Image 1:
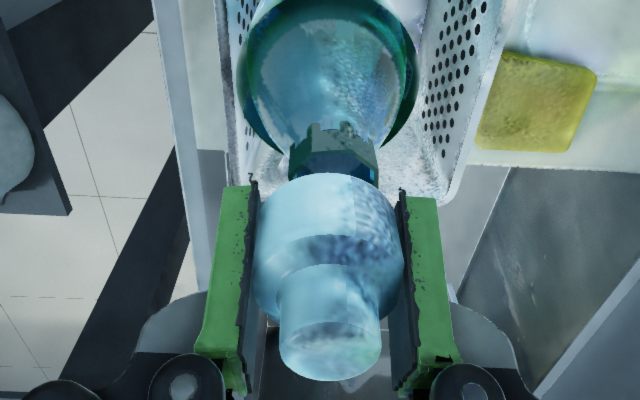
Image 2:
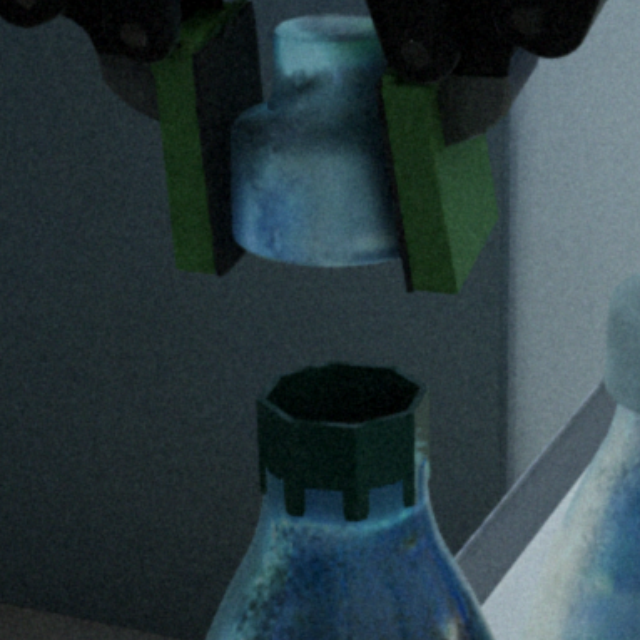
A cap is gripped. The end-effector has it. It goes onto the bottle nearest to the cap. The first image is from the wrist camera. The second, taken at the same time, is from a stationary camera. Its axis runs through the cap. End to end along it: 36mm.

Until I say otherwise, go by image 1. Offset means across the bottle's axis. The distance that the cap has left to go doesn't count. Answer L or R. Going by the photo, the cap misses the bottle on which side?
L
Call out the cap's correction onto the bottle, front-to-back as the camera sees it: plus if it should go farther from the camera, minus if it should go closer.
+7.0 mm
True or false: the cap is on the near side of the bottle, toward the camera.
True
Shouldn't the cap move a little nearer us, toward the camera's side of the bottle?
No
